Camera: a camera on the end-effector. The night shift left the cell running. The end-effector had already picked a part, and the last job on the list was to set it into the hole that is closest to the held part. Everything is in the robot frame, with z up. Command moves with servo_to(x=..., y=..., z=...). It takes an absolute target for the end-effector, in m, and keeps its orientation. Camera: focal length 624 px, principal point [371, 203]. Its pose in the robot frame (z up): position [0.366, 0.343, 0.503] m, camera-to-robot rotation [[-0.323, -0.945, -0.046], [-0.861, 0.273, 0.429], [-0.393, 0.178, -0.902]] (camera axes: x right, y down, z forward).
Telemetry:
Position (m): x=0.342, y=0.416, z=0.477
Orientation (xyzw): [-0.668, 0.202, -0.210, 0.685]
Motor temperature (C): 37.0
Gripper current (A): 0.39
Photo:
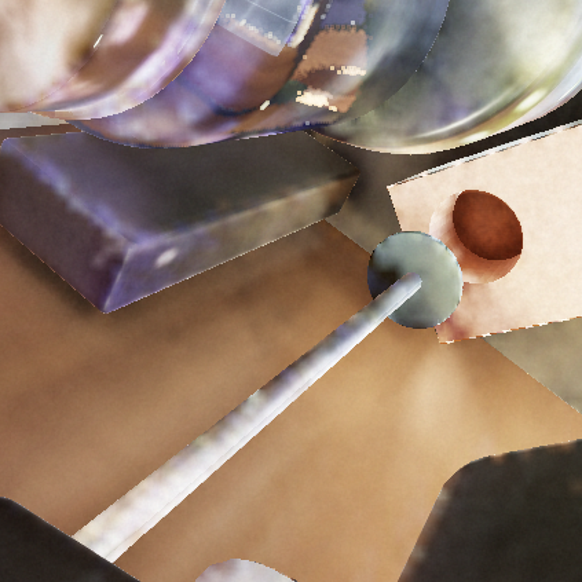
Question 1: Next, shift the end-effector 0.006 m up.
servo_to(x=0.342, y=0.416, z=0.483)
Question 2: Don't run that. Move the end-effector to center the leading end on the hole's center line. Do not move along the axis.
servo_to(x=0.343, y=0.408, z=0.477)
